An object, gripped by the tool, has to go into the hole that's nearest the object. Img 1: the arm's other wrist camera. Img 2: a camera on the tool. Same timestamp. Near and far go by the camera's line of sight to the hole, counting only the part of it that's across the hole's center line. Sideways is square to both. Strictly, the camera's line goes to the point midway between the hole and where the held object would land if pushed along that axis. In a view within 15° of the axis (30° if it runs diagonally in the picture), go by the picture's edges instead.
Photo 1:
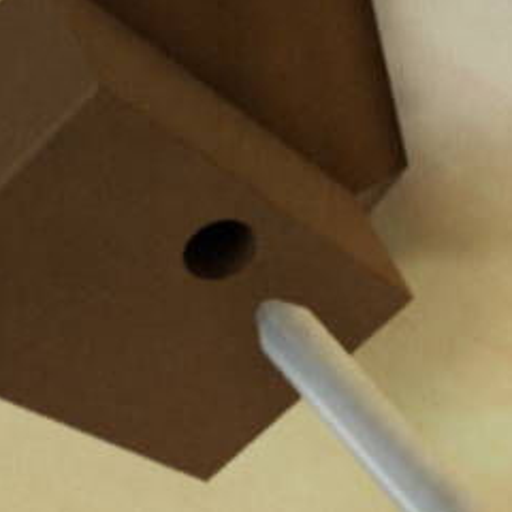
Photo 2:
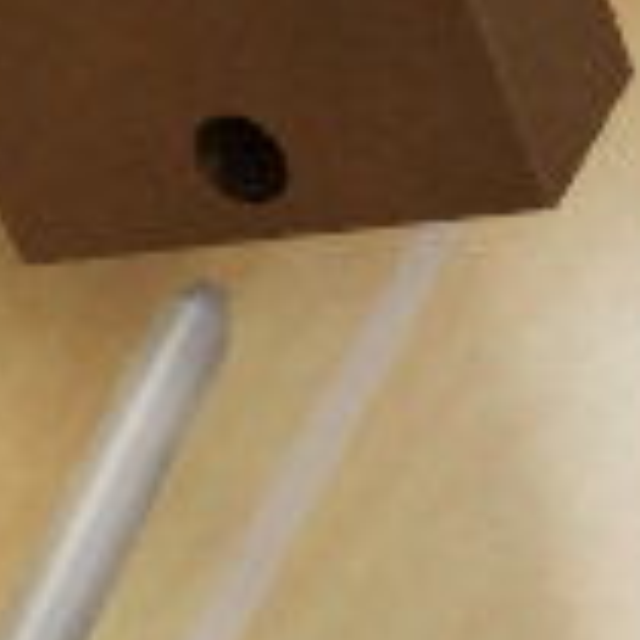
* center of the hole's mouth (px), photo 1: (220, 250)
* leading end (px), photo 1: (269, 310)
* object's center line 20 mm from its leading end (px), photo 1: (366, 427)
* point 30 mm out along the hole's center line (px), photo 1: (319, 444)
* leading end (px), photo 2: (212, 293)
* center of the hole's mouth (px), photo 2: (240, 160)
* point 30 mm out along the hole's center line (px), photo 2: (72, 383)
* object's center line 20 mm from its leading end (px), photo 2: (108, 489)
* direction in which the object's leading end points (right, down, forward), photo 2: [0.42, -0.72, 0.55]
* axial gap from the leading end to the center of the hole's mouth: 14.6 mm
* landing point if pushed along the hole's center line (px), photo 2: (286, 189)
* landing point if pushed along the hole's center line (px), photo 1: (222, 219)
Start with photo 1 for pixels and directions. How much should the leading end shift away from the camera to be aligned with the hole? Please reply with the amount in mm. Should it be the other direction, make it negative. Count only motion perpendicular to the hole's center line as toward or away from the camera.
+4.2
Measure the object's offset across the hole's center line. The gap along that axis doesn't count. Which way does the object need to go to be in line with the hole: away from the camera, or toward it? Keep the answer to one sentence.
It needs to go away from the camera.
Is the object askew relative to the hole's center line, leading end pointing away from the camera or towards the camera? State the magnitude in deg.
2° away
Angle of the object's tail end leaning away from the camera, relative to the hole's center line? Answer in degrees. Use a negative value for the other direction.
-2
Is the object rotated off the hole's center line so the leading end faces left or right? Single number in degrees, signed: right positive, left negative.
-9
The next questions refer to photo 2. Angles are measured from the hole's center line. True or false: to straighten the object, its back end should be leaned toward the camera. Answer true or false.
true
